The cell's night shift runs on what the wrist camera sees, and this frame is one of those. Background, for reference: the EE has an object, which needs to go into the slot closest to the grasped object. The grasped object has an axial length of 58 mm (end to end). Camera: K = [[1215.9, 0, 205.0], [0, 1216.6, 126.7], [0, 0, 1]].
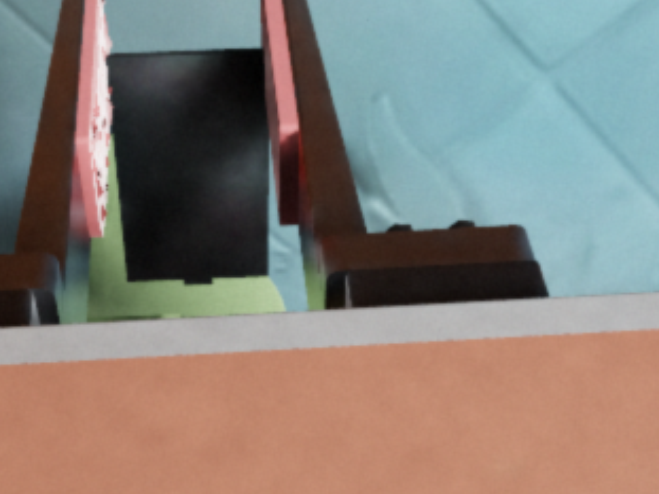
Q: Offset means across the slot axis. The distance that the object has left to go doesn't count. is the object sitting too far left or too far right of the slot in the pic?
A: too far right

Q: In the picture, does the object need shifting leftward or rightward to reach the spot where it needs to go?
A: It needs shifting leftward.

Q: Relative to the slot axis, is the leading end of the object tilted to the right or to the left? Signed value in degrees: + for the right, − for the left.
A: 0

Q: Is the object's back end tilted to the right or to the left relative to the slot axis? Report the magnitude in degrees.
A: 0°

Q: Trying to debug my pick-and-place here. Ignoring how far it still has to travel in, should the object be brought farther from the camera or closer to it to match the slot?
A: Farther

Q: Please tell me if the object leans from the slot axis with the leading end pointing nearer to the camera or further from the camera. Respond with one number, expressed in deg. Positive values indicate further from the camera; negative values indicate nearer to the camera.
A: 3

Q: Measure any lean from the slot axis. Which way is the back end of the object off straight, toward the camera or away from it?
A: Toward the camera, by 3°.
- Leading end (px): [198, 282]
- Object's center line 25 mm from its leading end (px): [193, 189]
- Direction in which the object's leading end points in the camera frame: [0.03, 0.79, 0.61]
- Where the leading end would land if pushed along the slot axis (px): [203, 384]
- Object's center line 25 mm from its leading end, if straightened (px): [193, 184]
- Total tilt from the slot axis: 3°
